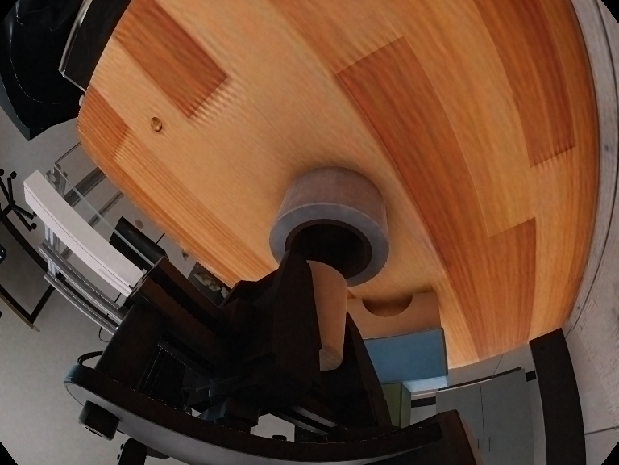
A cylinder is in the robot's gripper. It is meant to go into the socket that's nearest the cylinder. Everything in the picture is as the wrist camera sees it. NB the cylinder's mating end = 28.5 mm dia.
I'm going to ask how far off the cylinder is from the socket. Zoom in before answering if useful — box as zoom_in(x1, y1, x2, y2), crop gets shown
zoom_in(240, 180, 390, 330)
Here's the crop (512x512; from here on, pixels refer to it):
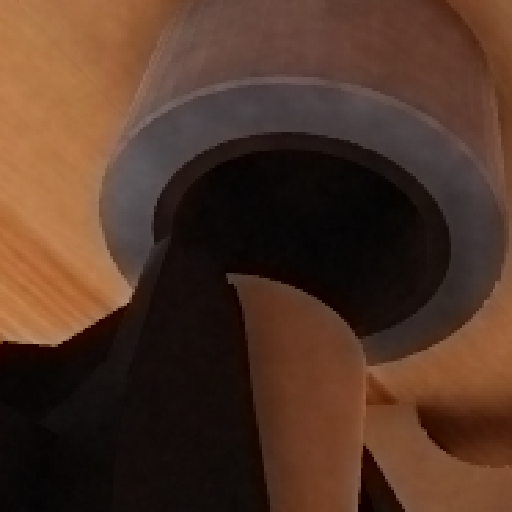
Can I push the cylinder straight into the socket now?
No. Swing the cylinder's rear end 6 deg away from the camera, pivoting on its leading end. Shift the cylinder 4.2 mm right and 7.5 mm toward the camera. Then guide it straight in.
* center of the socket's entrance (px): [299, 250]
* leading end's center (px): [242, 362]
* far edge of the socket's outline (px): [284, 328]
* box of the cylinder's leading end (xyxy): [121, 270, 367, 437]
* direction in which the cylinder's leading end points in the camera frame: [0.16, -0.59, 0.79]
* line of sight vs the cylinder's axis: 49 deg
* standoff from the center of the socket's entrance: 11.6 mm
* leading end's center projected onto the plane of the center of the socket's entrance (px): [257, 285]
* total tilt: 6 deg
